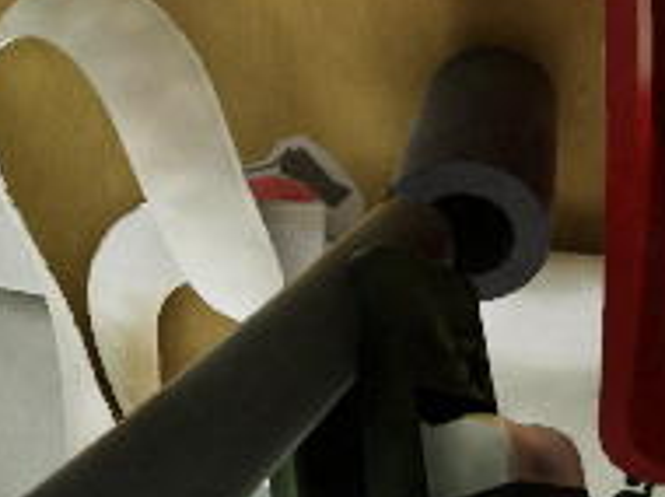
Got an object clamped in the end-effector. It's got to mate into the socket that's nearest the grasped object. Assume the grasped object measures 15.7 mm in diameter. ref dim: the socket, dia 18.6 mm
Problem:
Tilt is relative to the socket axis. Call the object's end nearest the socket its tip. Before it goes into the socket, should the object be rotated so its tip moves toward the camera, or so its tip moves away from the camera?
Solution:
It should be rotated so its tip moves toward the camera.
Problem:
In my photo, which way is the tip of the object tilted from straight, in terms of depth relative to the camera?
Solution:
Away from the camera
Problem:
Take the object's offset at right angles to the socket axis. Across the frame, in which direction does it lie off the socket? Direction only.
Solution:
left
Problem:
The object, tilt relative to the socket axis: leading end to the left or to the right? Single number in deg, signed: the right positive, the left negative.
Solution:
13
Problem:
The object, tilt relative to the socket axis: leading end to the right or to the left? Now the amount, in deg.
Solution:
right, 13 degrees
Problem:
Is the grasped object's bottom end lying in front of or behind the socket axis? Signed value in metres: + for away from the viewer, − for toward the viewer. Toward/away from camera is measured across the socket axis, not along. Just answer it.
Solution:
-0.0075
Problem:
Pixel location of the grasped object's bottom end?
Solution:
x=413, y=237
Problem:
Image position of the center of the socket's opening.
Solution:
x=464, y=235
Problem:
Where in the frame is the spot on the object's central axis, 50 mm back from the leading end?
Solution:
x=265, y=385
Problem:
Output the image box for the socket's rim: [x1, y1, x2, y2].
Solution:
[414, 192, 515, 276]
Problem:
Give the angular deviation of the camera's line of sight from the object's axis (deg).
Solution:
31 degrees
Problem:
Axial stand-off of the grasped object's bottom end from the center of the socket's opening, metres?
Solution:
0.0150 m
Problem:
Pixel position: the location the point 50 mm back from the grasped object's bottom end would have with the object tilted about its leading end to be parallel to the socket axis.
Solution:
x=345, y=452
